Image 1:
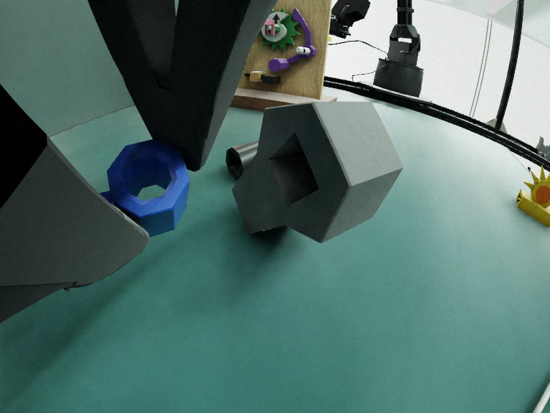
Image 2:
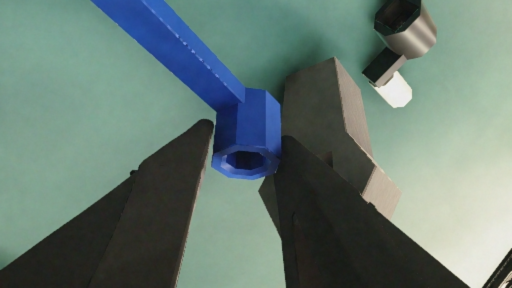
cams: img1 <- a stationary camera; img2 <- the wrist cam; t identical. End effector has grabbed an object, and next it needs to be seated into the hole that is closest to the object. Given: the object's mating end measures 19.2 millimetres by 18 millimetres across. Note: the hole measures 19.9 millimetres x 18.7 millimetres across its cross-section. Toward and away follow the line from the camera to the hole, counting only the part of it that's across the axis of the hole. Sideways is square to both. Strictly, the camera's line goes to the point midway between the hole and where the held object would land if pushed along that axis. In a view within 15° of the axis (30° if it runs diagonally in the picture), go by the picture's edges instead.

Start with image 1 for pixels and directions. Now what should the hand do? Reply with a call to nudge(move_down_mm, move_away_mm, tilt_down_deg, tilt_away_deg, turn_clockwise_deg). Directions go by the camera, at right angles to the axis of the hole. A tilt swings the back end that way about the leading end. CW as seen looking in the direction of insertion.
nudge(4.7, 2.6, 1, -3, 5)
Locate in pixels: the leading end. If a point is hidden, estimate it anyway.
(183, 182)
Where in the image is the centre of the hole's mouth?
(291, 172)
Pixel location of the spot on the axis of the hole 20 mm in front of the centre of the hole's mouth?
(235, 186)
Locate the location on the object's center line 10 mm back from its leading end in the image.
(146, 192)
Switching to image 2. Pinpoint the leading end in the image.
(264, 148)
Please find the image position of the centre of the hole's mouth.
(310, 179)
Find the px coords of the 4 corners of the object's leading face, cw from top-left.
(251, 128), (278, 117), (280, 172), (249, 181)
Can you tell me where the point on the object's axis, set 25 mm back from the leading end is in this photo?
(208, 104)
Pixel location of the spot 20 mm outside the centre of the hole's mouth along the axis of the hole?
(281, 159)
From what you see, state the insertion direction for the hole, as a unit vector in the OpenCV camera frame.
[0.60, 0.41, 0.69]
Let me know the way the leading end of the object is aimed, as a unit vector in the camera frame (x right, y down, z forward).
[0.58, 0.46, 0.68]
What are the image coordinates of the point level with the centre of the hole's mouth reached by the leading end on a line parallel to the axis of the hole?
(319, 187)
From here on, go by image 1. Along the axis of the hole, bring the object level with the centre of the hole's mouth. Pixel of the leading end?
(292, 156)
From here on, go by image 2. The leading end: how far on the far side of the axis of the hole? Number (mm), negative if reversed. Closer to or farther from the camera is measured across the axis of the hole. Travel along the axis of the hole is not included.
-5
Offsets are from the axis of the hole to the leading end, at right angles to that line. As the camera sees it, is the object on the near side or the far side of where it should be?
the near side
